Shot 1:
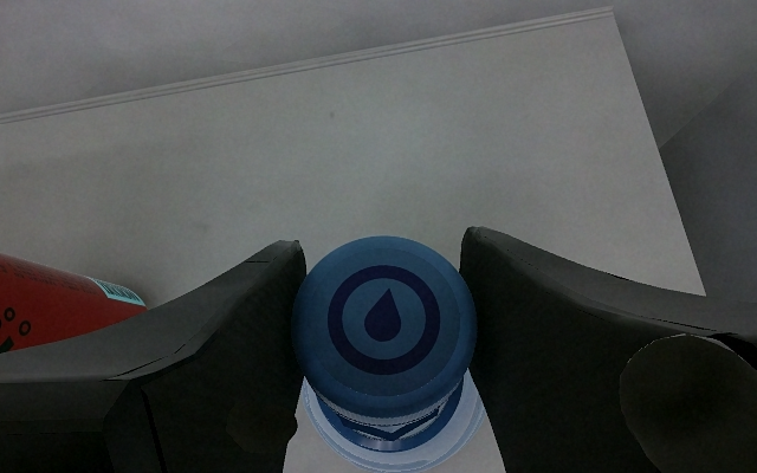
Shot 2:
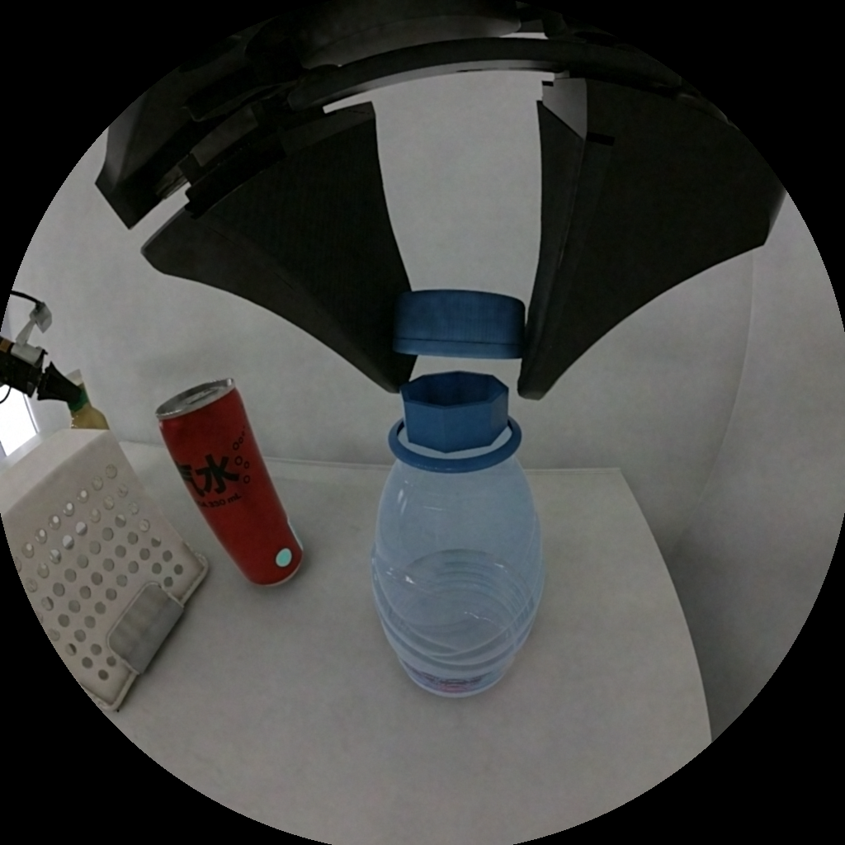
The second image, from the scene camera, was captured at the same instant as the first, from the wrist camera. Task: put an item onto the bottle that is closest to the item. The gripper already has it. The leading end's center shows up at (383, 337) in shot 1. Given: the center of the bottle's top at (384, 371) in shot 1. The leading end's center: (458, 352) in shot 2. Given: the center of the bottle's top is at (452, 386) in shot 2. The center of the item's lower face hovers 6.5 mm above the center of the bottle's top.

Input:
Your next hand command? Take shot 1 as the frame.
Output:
Swing the item's tail end 4° to the left and 10° toward the bottom of the picture, pivoting on its leading end. Shift the item 6.1 mm toward the bottom of the picture. Then guide it straight on.
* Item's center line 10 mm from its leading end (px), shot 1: (383, 323)
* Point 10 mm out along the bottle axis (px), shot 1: (380, 371)
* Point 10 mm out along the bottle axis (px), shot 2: (449, 343)
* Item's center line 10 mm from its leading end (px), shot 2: (460, 310)
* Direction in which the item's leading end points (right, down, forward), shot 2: [-0.03, 0.95, 0.31]
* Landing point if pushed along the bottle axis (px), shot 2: (459, 377)
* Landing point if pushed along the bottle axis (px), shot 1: (385, 339)
